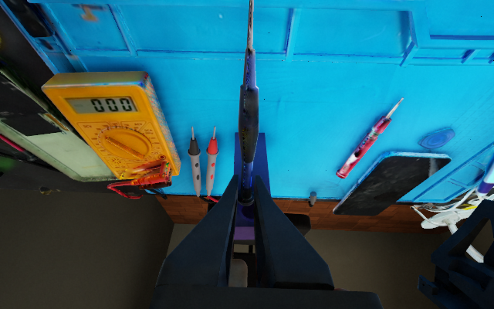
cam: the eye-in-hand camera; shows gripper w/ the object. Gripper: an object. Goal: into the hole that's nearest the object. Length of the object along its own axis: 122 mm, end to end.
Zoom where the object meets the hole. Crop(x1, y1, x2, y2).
crop(170, 150, 270, 250)
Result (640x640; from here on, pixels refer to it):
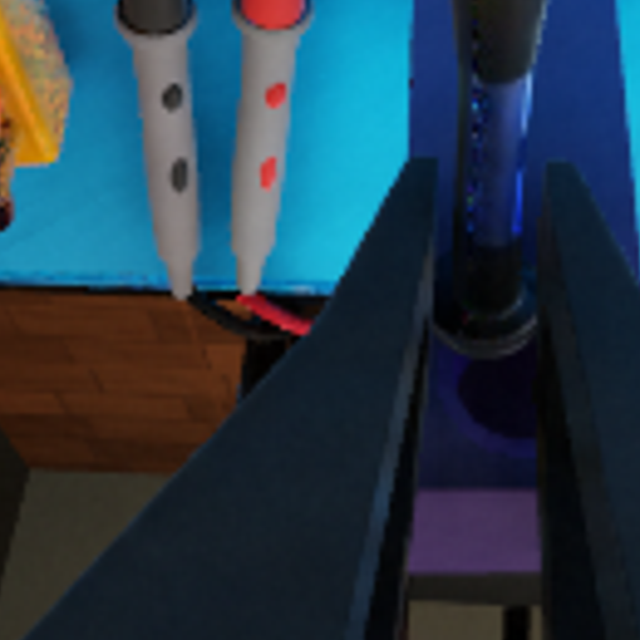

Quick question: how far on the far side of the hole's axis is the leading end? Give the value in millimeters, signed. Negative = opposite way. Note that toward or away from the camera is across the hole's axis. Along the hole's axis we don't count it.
1.5

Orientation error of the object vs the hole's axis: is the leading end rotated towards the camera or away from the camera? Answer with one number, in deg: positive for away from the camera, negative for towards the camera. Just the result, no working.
-10.8

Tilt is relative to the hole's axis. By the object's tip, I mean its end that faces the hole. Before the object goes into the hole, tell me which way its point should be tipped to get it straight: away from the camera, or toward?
Away

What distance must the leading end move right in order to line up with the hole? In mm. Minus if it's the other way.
5.0

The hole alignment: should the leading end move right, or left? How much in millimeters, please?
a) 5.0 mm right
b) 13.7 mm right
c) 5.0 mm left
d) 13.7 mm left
a
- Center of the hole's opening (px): x=523, y=369
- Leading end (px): x=483, y=312
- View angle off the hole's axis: 23.8 degrees
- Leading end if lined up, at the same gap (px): x=527, y=327
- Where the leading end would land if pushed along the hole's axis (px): x=482, y=355
